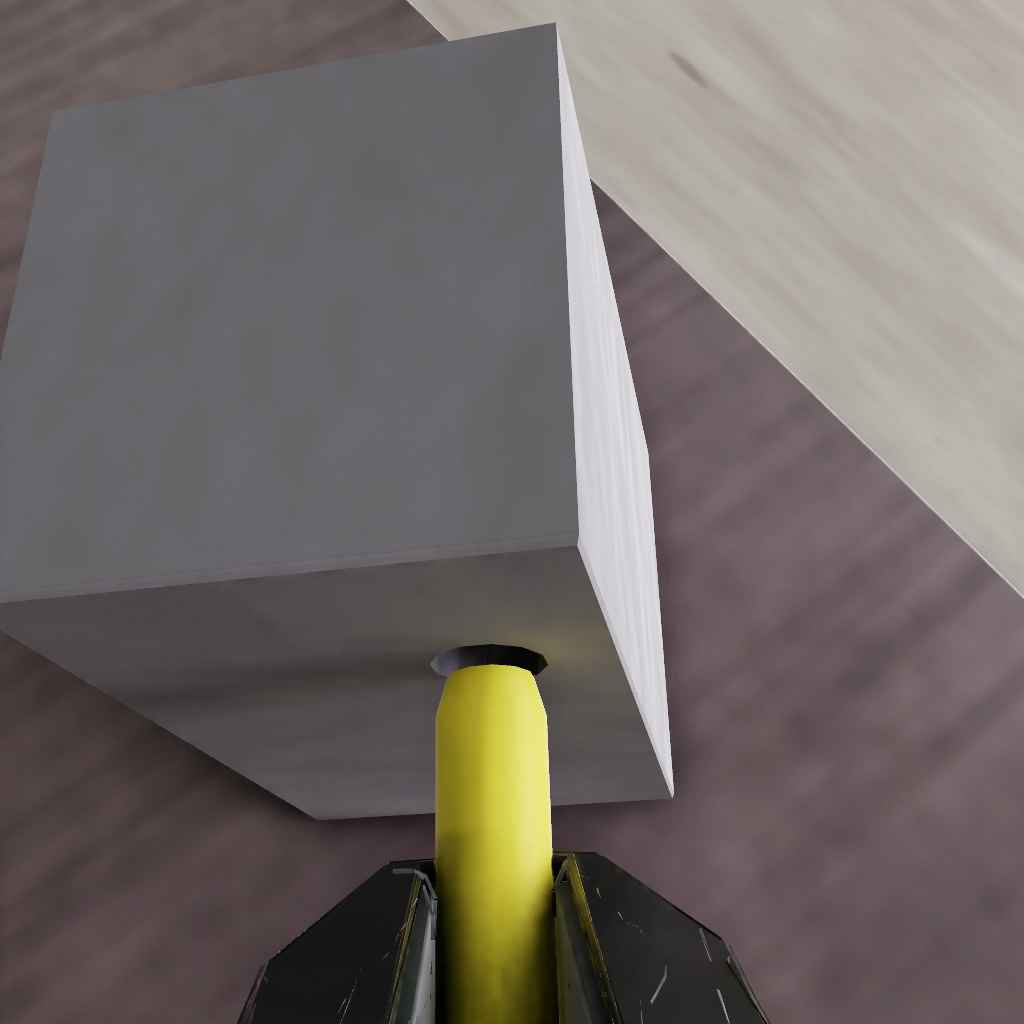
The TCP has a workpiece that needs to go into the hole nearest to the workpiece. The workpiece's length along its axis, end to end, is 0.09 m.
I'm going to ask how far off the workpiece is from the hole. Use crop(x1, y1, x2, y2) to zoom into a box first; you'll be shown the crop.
crop(290, 534, 780, 1024)
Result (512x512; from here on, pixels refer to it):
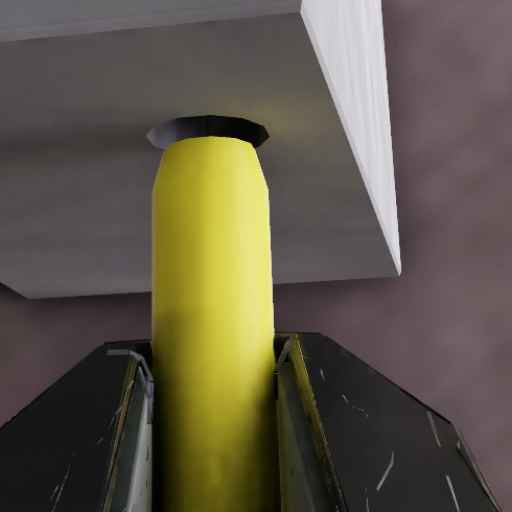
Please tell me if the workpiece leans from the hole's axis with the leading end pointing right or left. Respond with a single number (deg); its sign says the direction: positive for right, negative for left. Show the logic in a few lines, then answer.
Leading end at (209, 150)
20 mm back along its center line: (215, 441)
If it were straight, that would be at (211, 441)
The difference has a component of 3.7 px right
At about 15.13 px/mm, that's 3.7 / 15.13 = 0.2 mm
Its rear end leans asin(0.2 / 20) = 1° that way, so its leading end points left
So: -1
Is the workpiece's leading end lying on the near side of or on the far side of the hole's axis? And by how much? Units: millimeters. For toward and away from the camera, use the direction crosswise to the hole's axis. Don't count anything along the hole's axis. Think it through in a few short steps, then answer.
Leading end at (209, 150), hole at (208, 136)
Gap along the axis ≈ 1.7 mm
Pushed straight in, it lands at (209, 128)
Its miss has a component of 7.6 px to the near side
Scale that way ≈ 4.5 px/mm
Offset = 7.6 / 4.5 = 1.7 mm
So: 1.7 mm to the near side
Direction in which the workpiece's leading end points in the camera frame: [-0.03, -0.90, 0.43]
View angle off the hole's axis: 71°
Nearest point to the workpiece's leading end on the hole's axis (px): (208, 158)
